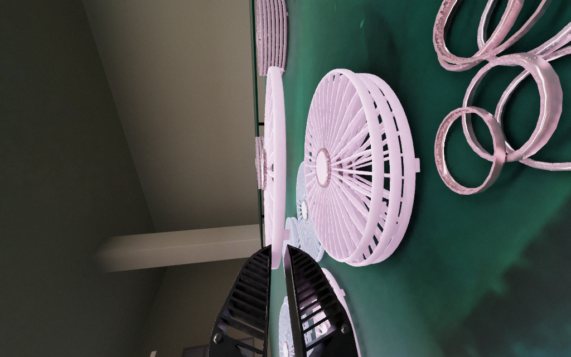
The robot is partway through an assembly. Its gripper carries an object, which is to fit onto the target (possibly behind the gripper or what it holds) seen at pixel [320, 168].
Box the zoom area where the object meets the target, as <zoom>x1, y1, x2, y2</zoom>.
<zoom>180, 20, 430, 270</zoom>
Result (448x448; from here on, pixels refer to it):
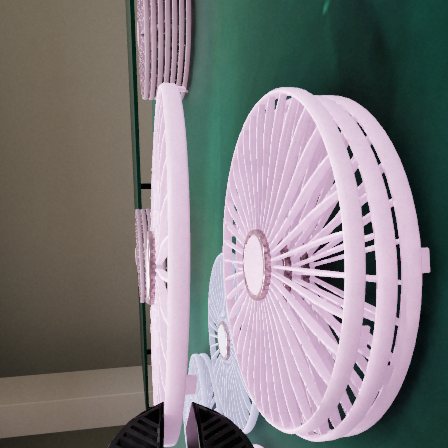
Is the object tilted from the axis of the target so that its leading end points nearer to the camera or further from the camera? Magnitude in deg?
nearer, 1 deg
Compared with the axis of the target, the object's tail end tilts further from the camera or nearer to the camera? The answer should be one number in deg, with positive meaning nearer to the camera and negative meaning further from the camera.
-1
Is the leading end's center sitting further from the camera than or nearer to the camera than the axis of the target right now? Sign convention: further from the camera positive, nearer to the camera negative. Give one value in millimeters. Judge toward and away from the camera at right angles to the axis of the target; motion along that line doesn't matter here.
-0.1
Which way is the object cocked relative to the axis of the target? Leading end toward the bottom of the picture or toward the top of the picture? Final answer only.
down
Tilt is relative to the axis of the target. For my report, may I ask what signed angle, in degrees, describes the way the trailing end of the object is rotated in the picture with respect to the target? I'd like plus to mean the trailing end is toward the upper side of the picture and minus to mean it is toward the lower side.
+3°
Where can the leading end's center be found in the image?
(175, 268)
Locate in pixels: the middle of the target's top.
(251, 265)
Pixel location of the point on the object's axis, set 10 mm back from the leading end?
(152, 268)
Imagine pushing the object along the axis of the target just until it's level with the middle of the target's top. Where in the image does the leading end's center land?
(251, 264)
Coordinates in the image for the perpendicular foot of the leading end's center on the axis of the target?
(175, 269)
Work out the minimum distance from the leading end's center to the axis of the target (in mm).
0.4 mm
